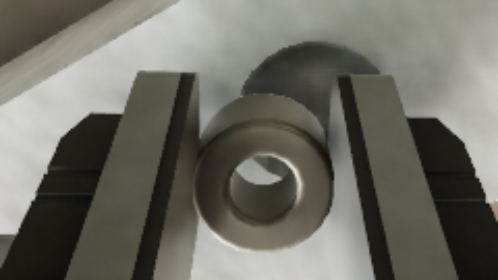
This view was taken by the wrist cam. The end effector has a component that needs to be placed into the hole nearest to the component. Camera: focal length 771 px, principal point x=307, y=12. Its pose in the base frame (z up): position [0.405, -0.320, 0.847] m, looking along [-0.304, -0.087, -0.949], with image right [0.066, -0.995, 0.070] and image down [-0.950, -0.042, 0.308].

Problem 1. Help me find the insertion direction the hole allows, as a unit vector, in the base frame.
[0.00, 0.00, -1.00]
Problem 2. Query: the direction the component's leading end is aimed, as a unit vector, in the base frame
[-0.10, -0.02, -0.99]
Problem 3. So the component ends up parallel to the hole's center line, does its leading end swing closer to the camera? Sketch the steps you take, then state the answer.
Leading end at x=263, y=154
10 mm back along its center line: x=263, y=187
If it were straight, that would be at x=265, y=195
The difference has a component of 8.0 px closer to the camera
At about 7.48 px/mm, that's 8.0 / 7.48 = 1.1 mm
Its rear end leans asin(1.1 / 10) = 6° that way, so its leading end points farther from the camera
So: yes
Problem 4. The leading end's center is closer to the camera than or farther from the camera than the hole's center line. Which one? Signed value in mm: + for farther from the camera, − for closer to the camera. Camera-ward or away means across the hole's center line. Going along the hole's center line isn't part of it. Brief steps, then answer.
Leading end at x=263, y=154, hole at x=314, y=114
Gap along the axis ≈ 2.1 mm
Pushed straight in, it lands at x=263, y=146
Its miss has a component of 25.8 px farther from the camera
Scale that way ≈ 6.84 px/mm
Offset = 25.8 / 6.84 = 3.8 mm
So: 3.8
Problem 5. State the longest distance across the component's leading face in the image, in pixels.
131 px
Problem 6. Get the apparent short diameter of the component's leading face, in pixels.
122 px
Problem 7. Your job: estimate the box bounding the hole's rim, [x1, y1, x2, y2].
[236, 41, 391, 183]
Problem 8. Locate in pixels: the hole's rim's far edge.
x=320, y=183
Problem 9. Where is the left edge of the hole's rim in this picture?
x=236, y=123
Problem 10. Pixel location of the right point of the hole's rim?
x=391, y=106
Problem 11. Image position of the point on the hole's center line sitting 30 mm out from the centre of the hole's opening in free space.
x=339, y=252
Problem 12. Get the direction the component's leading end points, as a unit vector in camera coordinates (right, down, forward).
[-0.05, -0.21, 0.98]
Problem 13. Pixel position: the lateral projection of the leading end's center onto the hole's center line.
x=315, y=122
